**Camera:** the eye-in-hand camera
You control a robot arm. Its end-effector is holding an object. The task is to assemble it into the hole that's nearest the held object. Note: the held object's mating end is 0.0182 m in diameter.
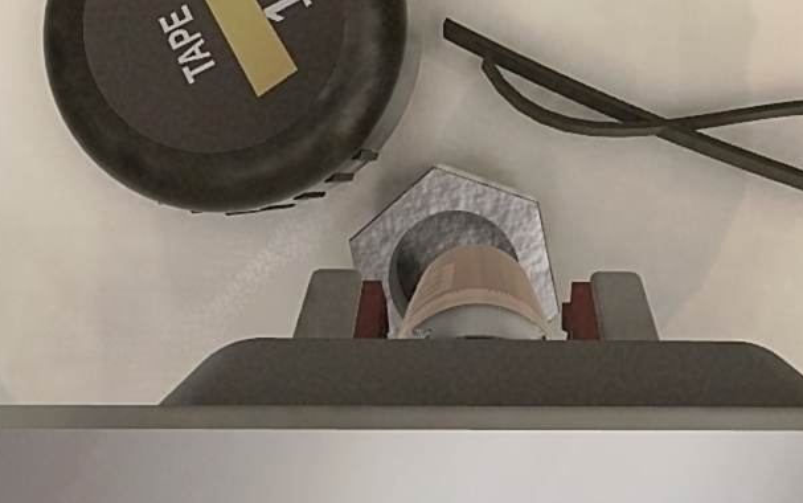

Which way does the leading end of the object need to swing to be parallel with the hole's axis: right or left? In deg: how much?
1° right
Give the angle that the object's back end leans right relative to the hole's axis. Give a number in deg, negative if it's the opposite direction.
1
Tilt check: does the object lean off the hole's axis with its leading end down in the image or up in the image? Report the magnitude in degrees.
1° up
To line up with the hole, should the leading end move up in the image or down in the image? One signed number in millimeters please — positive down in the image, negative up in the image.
-3
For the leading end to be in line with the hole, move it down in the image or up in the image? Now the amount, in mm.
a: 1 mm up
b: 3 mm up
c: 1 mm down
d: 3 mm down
b
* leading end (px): (474, 304)
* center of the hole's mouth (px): (454, 276)
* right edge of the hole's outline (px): (520, 276)
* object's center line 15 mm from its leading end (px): (475, 321)
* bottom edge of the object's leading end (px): (474, 365)
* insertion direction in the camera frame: [-0.03, 0.10, 0.99]
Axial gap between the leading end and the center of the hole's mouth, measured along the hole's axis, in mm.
Unclear from nearly end-on: roughly 2 to 21 mm. A side view would help.
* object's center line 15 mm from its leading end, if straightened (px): (474, 318)
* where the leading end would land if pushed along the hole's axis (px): (475, 296)
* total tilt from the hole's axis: 1°
